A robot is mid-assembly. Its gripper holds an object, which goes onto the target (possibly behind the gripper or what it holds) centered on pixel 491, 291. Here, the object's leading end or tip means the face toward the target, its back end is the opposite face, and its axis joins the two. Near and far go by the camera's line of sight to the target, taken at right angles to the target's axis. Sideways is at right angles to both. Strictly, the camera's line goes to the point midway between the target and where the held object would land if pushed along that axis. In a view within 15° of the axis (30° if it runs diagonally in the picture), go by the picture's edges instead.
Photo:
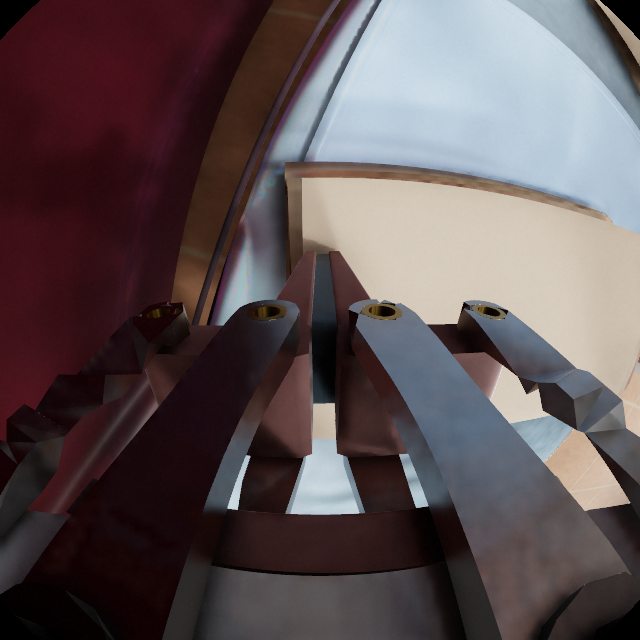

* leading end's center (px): (551, 327)
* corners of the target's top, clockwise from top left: (292, 180), (610, 218), (582, 361), (303, 386)
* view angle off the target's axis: 36°
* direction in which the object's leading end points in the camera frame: [0.02, -0.34, 0.94]
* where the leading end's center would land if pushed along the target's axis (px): (512, 303)
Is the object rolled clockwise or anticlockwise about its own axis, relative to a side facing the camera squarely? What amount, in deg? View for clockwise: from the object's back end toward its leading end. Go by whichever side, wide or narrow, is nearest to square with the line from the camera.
21° anticlockwise
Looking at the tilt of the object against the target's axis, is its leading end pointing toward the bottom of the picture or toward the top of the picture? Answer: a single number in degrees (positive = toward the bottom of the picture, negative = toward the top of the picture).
+1
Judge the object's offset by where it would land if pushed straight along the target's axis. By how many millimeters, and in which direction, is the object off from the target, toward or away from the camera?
19.3 mm away from the camera
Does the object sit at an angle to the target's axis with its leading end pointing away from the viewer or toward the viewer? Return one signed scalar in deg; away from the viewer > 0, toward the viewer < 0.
+1
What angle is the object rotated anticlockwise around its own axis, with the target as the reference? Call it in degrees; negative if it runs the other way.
-1
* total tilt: 2°
